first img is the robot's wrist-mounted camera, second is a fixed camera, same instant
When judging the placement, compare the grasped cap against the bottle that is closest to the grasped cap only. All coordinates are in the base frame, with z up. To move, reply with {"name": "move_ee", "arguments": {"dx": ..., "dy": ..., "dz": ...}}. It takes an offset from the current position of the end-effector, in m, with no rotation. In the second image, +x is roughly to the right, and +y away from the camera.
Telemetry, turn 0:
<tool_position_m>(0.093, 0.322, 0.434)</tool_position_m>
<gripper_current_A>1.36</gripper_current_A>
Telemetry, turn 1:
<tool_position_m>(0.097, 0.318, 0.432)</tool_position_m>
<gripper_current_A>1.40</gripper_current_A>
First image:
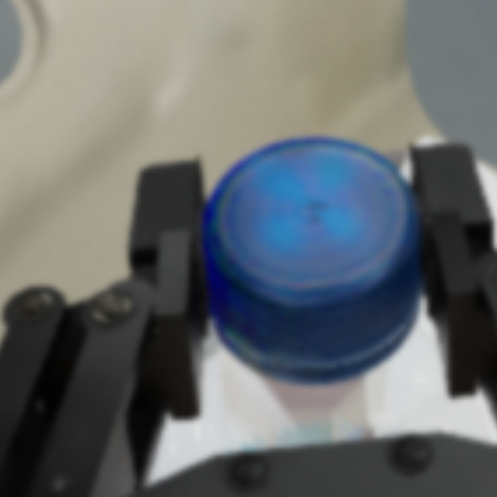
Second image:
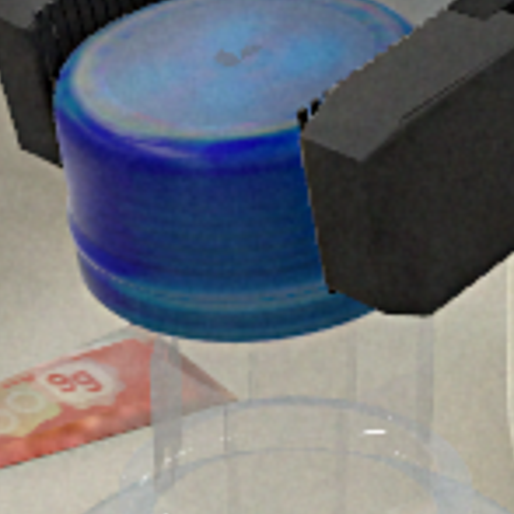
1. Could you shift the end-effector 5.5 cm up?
{"name": "move_ee", "arguments": {"dx": 0.000, "dy": 0.000, "dz": 0.055}}

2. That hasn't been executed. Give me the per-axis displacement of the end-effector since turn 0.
(0.004, -0.004, -0.002)

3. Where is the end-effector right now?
(0.097, 0.318, 0.432)
